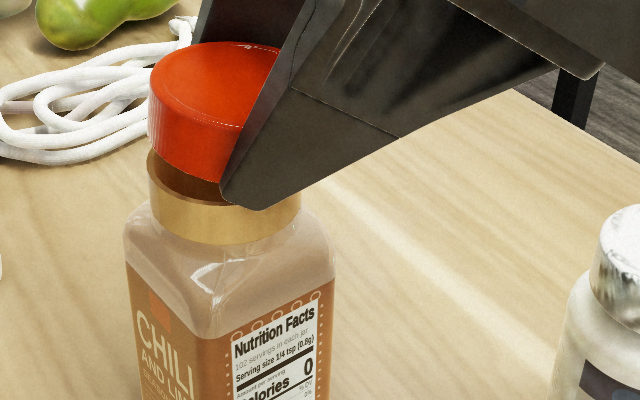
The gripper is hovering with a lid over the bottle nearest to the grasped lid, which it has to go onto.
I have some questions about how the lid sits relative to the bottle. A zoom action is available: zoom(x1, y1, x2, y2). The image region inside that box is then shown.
zoom(50, 0, 410, 360)
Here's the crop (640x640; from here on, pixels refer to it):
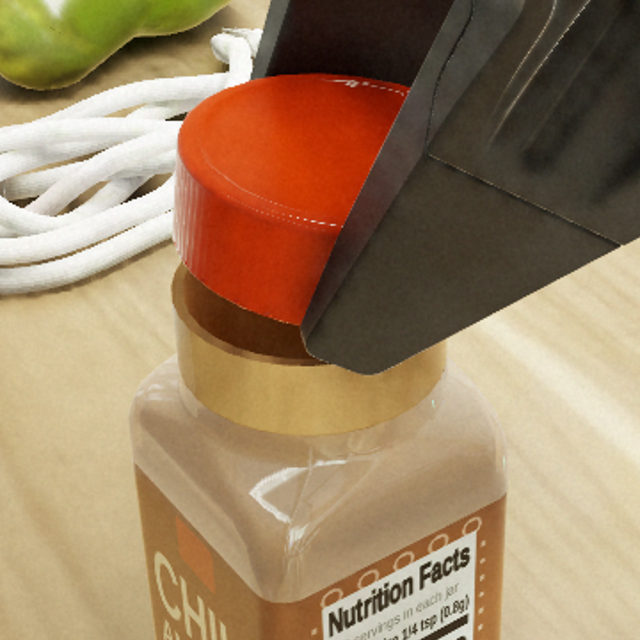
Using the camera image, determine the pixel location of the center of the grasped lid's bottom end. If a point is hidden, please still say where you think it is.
(339, 241)
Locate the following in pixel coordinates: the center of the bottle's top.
(308, 283)
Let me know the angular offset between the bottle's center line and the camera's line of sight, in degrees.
57
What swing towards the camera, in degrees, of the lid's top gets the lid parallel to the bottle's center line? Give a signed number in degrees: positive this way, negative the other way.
1
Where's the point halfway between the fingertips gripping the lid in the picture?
(304, 269)
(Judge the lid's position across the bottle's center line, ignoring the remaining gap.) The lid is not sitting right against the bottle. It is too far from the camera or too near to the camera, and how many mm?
Too far from the camera, by 4 mm.
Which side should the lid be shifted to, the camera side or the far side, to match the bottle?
The camera side, 4 mm.
